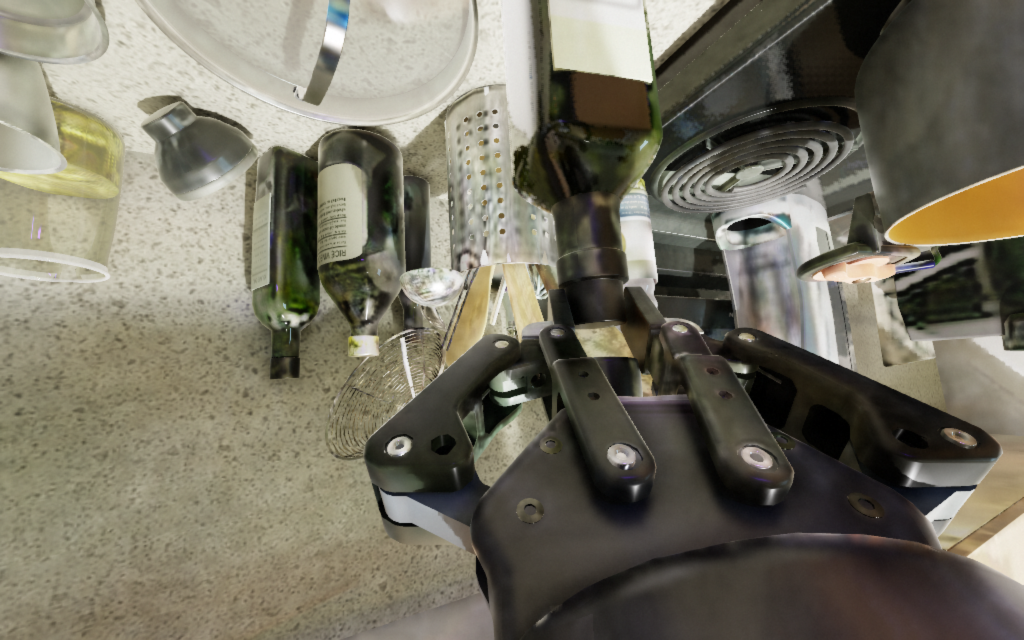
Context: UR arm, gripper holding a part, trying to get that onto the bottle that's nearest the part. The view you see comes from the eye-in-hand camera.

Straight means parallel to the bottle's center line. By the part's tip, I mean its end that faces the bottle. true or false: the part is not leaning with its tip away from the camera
false

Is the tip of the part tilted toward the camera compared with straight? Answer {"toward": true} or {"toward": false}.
{"toward": false}

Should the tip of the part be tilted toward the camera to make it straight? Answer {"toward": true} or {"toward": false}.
{"toward": true}

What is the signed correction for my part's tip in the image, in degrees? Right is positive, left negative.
-2°
